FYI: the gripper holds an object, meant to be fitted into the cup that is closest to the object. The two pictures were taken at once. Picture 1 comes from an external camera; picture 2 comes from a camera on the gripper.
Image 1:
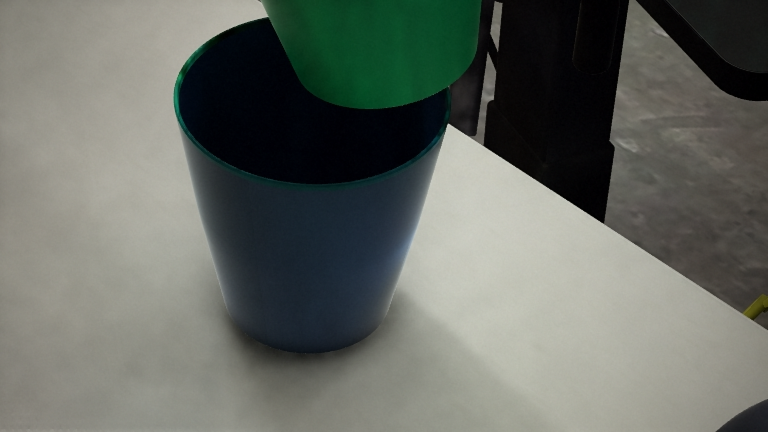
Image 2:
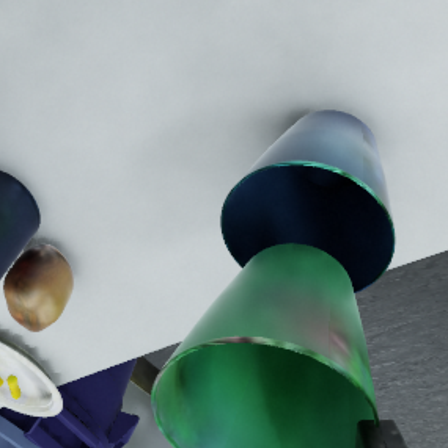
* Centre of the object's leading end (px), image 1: [386, 52]
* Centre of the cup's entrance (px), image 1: [312, 95]
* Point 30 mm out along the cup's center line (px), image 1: [315, 10]
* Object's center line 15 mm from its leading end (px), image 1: [378, 8]
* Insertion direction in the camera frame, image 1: [-0.05, 0.74, 0.67]
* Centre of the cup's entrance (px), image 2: [306, 238]
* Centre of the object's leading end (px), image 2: [295, 292]
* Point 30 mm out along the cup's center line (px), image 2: [293, 285]
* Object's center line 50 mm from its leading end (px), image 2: [278, 368]
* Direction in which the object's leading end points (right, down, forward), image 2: [0.16, -0.65, 0.74]
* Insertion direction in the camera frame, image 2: [0.21, -0.77, 0.60]
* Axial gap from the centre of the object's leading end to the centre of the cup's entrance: 15 mm
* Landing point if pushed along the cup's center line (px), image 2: [301, 270]
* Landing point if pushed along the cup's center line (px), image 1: [383, 93]
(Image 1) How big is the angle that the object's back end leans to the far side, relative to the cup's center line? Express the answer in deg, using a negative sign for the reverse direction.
1.2
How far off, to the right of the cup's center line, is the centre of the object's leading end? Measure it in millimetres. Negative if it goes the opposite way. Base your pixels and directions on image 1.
20
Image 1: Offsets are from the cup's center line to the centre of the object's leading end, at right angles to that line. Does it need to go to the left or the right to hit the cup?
left
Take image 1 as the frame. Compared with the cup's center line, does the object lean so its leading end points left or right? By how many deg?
Right, 11.2°
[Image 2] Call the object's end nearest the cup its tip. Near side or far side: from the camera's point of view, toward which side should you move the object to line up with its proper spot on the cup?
Near side
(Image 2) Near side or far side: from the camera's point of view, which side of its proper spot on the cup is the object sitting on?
Far side
